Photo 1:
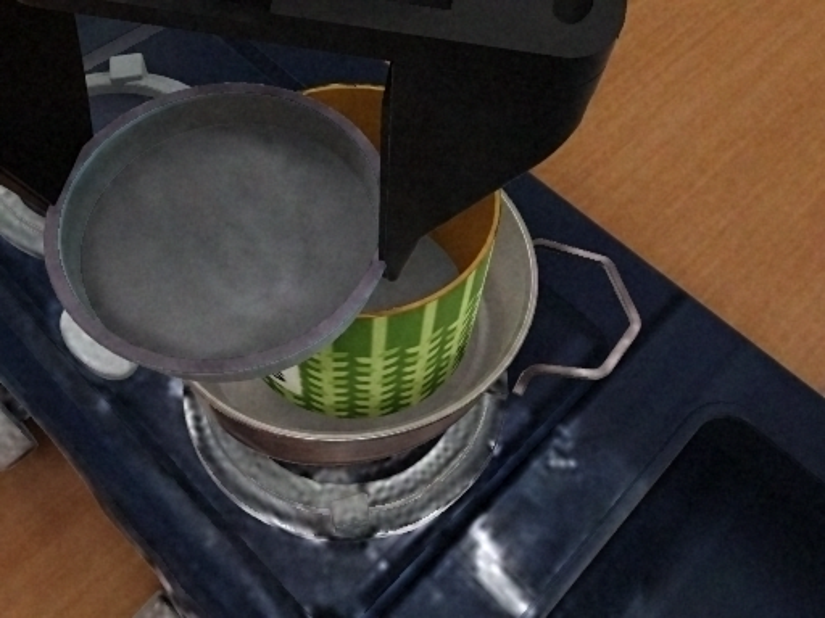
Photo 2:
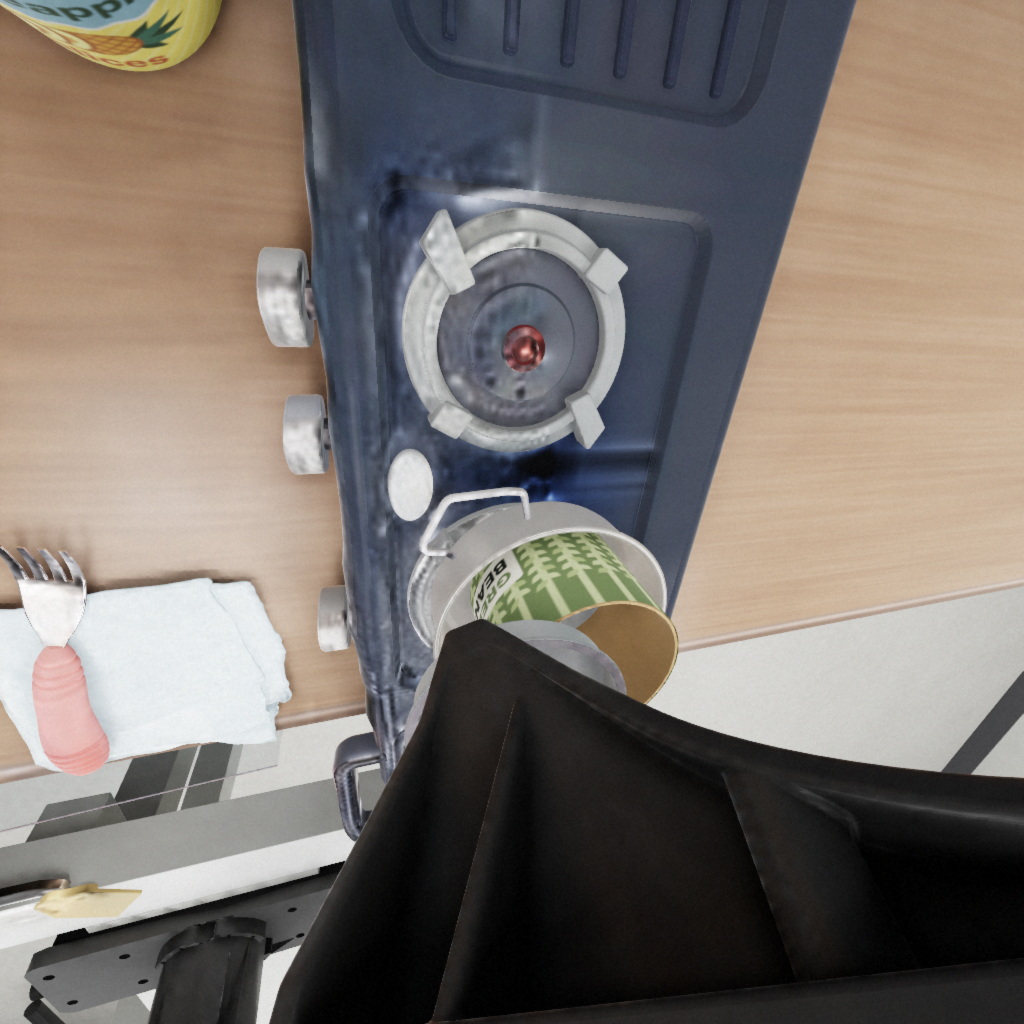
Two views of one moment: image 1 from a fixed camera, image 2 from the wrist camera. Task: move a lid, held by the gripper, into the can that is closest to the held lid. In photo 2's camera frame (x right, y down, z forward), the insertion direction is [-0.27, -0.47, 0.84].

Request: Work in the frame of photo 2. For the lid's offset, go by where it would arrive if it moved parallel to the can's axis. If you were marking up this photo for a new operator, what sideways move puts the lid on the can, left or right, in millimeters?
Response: Right, 25.2 mm
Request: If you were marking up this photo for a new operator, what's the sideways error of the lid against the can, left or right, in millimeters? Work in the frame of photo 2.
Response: Left, 25.2 mm
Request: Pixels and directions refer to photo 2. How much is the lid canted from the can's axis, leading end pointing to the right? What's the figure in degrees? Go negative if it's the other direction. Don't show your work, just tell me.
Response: 3.4
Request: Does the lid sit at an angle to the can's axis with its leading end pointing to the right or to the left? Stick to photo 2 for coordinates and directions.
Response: right
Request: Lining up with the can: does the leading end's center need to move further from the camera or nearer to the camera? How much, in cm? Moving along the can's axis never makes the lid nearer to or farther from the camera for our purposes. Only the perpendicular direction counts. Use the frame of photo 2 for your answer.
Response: 1.49 cm further
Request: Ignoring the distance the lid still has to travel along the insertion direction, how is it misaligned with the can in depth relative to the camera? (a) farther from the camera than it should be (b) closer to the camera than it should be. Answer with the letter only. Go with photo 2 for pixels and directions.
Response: b
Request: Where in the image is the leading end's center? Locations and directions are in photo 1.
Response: [233, 244]
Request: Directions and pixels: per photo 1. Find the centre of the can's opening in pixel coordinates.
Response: [354, 190]
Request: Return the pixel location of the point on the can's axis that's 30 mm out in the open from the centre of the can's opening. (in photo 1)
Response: [355, 85]
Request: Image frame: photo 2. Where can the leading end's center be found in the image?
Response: [512, 694]
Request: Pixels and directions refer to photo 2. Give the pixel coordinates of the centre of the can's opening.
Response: [592, 676]
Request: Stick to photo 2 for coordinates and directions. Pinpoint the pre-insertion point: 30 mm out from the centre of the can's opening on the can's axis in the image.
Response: [638, 760]
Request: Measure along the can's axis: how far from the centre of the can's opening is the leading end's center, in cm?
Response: 0.41 cm
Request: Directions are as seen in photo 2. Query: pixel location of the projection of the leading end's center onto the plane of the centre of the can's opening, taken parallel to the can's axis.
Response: [509, 683]
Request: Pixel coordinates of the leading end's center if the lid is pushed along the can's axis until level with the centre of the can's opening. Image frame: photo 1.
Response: [235, 256]
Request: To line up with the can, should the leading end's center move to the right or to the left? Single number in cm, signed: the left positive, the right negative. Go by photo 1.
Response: -2.56
